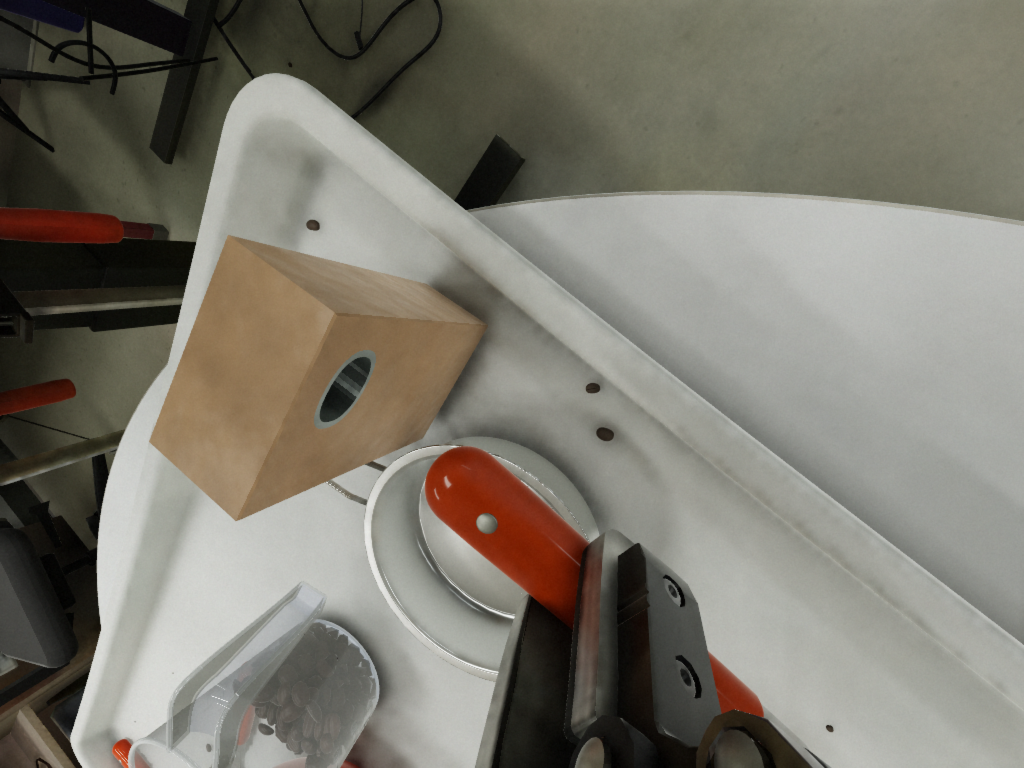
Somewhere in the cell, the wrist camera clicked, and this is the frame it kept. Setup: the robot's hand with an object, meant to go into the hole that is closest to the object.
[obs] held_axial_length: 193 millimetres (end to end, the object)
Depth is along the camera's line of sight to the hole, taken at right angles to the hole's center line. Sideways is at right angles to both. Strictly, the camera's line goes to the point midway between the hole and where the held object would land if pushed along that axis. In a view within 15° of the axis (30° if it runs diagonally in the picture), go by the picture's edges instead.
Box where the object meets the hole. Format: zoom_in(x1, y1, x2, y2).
zoom_in(240, 190, 670, 620)
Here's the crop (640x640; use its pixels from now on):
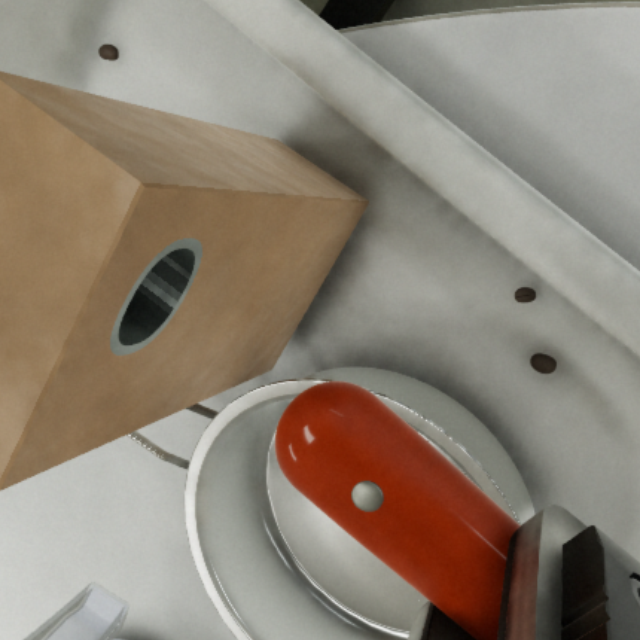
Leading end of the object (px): [290, 402]
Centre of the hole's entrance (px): [157, 297]
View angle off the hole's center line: 62°
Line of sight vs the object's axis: 88°
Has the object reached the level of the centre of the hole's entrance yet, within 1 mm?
No
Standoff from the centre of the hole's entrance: 29 mm
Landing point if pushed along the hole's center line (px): [146, 291]
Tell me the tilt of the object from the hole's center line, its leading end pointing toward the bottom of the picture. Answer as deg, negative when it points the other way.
-3
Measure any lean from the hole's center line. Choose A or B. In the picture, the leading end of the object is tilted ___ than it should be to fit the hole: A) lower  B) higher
B
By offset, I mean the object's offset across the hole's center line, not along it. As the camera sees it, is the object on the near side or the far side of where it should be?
the near side
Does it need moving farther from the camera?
Yes.
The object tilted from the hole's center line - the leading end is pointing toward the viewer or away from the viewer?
Toward
